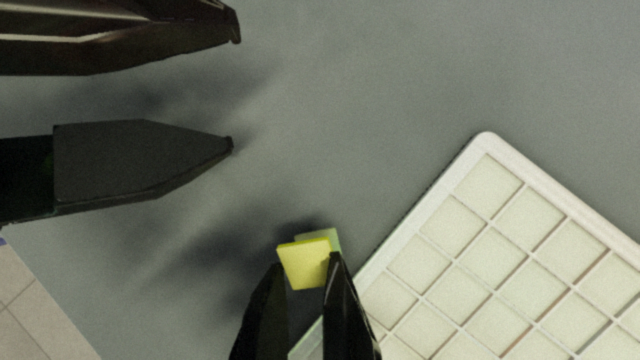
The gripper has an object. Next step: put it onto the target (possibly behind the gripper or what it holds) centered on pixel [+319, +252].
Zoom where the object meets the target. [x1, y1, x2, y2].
[250, 170, 400, 320]
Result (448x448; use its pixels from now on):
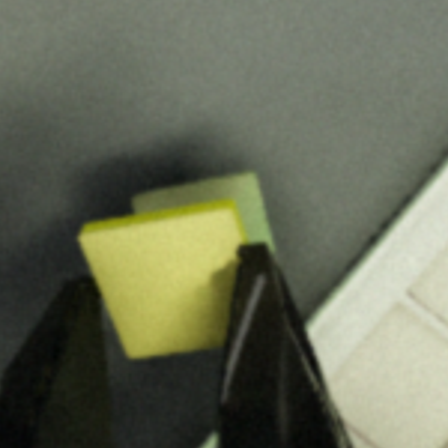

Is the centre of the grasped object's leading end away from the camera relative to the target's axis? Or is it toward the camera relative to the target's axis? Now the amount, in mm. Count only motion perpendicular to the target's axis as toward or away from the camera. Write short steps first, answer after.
Leading end at (180, 275), target at (207, 247)
Gap along the axis ≈ 31.9 mm
Pushed straight on, it lands at (200, 216)
Its miss has a component of 27.3 px toward the camera
Scale that way ≈ 4.65 px/mm
Offset = 27.3 / 4.65 = 5.9 mm
So: toward, 5.9 mm

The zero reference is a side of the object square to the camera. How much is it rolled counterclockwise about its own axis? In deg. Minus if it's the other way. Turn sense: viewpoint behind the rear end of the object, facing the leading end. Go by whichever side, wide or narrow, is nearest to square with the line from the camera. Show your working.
Across its leading end, its midline runs from (108, 287) to (255, 263)
Square to the camera, that would run from (104, 255) to (256, 296)
So it's rolled about 29° counterclockwise
So: 29

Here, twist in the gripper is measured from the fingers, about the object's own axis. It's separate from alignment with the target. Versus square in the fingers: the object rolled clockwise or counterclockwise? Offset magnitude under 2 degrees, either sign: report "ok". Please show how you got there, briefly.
Across its leading end, its midline runs from (108, 287) to (255, 263)
Square in the fingers, that would run from (108, 287) to (255, 263)
So it's rolled about 0°
So: ok

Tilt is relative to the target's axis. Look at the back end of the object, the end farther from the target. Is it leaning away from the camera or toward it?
Away

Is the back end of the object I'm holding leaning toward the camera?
No.

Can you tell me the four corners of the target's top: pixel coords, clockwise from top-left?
(129, 198), (255, 172), (284, 295), (160, 320)

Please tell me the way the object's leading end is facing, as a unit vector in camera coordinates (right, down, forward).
[0.14, -0.38, 0.91]

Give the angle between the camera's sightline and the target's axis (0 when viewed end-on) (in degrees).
21 degrees

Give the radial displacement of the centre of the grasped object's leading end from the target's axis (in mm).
6.7 mm
